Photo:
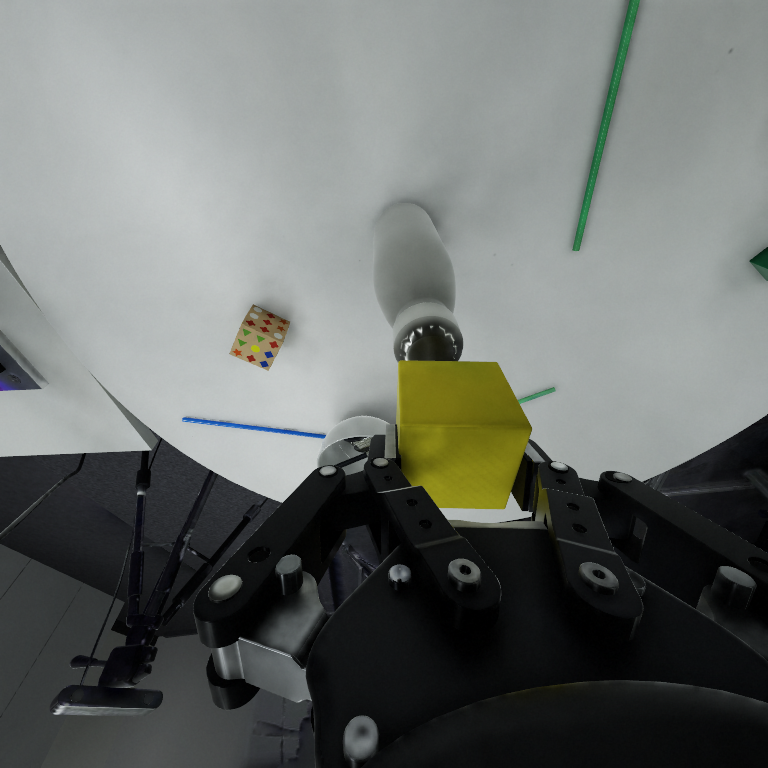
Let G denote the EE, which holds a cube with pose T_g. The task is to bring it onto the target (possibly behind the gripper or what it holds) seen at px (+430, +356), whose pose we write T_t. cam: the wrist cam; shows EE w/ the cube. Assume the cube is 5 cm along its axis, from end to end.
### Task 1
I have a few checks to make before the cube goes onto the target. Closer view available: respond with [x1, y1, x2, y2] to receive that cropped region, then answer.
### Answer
[300, 320, 550, 570]
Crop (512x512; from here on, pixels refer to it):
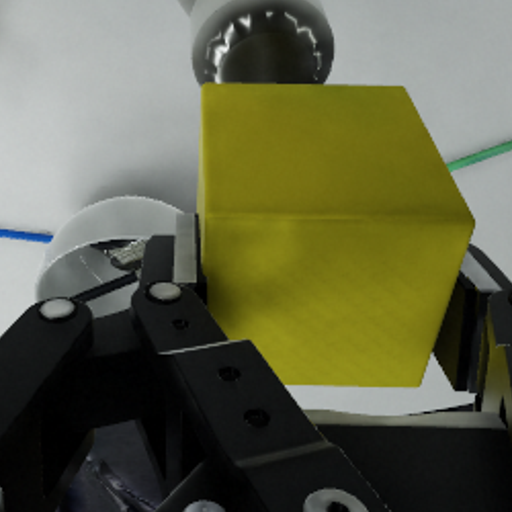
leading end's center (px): [292, 163]
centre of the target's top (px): [266, 74]
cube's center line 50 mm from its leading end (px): [324, 311]
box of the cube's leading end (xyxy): [195, 80, 405, 235]
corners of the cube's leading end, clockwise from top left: [201, 80], [405, 83], [371, 235], [195, 232]
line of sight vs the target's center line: 36°
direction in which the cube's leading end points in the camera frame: [0.02, -0.55, 0.83]
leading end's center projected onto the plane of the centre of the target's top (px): [276, 92]
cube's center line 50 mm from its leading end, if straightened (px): [330, 327]
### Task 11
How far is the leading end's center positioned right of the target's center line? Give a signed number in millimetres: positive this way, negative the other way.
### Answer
+2
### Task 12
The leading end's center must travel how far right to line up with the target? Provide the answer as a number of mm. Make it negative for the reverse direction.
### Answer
-2
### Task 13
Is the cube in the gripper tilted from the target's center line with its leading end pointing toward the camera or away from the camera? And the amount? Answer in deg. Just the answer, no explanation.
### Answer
away, 7°
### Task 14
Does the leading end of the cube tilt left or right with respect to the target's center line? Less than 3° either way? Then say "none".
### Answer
none
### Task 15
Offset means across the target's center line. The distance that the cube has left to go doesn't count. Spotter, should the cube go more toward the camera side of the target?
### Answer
Yes
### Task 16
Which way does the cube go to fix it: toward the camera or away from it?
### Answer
Toward the camera, 7 mm.
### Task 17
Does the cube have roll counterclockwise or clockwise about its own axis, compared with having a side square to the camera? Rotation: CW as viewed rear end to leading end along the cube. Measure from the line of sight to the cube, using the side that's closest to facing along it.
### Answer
clockwise
